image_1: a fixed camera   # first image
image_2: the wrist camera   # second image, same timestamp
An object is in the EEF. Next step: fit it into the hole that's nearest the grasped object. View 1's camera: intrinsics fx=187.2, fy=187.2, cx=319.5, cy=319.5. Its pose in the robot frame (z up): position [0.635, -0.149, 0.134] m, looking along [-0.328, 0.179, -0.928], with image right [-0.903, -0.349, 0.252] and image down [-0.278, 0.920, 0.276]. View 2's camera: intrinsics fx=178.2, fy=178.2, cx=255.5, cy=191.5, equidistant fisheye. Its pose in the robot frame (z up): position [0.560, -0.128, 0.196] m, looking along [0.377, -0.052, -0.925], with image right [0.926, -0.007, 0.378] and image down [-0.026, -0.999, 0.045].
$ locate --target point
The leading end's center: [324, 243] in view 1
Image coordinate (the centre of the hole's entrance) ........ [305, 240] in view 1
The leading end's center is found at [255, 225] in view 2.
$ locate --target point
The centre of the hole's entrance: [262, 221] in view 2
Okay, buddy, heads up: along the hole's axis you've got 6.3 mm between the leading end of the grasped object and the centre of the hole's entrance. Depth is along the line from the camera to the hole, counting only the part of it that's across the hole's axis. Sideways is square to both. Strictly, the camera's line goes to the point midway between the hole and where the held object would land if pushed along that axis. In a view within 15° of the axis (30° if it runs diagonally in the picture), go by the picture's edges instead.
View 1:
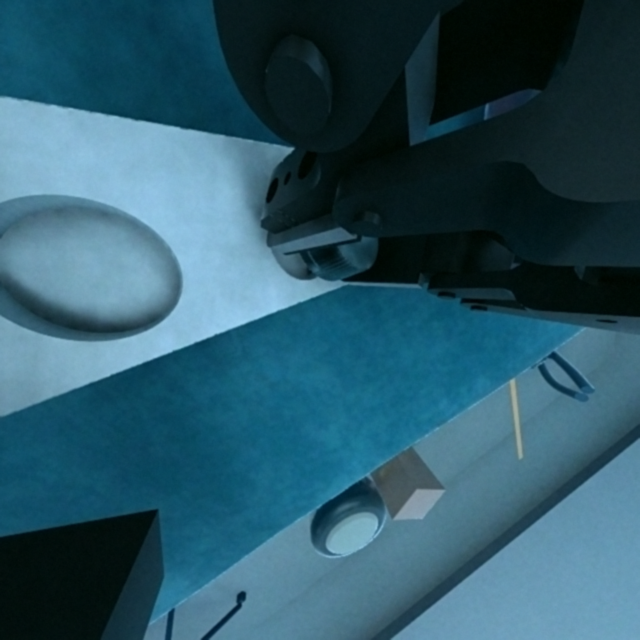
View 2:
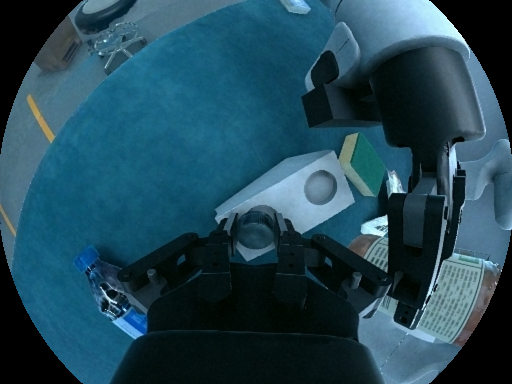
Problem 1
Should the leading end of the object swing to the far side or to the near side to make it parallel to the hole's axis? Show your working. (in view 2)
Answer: If it were straight, the object would be seen about 26° from end-on
It's seen about 40° from end-on
Its tail end leans 40 - 26 = 14° to the far side, so its leading end points to the near side
So: Far side
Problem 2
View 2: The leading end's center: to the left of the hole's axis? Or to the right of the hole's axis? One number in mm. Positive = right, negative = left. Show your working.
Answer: Leading end at [255, 225], hole at [262, 221]
Gap along the axis ≈ 6.3 mm
Pushed straight in, it lands at [255, 222]
Its miss has a component of 6.2 px left
Scale that way ≈ 1.11 px/mm
Offset = 6.2 / 1.11 = 5.6 mm
So: -5.6
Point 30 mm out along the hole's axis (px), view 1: [364, 223]
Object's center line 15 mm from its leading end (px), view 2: [255, 237]
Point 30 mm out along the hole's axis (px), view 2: [263, 238]
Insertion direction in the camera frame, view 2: [0.00, -0.26, 0.96]
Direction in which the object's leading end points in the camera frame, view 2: [0.02, -0.49, 0.87]
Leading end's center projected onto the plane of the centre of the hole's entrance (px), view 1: [315, 245]
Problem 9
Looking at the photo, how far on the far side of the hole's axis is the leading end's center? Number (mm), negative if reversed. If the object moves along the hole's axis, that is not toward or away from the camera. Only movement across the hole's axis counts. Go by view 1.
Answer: 4.8
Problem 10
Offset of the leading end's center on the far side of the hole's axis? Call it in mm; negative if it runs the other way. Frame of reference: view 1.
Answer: 4.8
